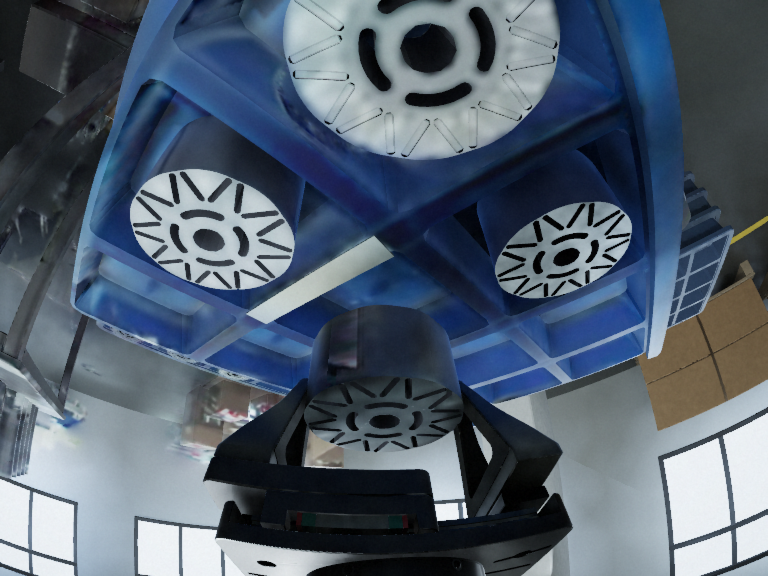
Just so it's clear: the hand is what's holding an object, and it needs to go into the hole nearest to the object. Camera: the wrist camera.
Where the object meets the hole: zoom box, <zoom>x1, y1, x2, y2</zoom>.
<zoom>100, 100, 570, 570</zoom>
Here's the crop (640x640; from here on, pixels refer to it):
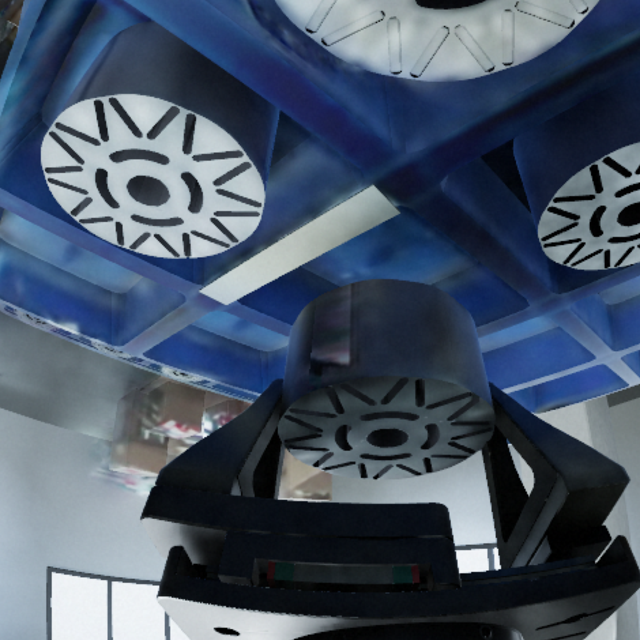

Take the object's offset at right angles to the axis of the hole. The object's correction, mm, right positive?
3.8 mm

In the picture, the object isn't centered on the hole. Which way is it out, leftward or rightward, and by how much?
Leftward, 3.8 mm

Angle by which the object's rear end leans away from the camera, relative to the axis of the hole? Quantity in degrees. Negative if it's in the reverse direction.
-17

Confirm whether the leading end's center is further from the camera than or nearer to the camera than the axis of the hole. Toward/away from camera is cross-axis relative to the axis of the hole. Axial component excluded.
nearer

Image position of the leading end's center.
[383, 348]

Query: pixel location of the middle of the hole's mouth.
[390, 304]

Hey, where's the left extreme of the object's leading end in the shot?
[290, 351]

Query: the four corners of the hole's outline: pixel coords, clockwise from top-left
[232, 300], [405, 202], [535, 305], [382, 360]

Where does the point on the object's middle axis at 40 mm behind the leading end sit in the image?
[387, 436]

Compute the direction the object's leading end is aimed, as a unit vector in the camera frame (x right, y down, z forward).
[-0.04, -0.63, 0.77]

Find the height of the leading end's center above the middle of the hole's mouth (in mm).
29.5 mm

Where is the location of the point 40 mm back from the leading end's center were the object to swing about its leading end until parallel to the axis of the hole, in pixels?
[388, 447]

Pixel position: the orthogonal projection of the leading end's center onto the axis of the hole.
[393, 364]
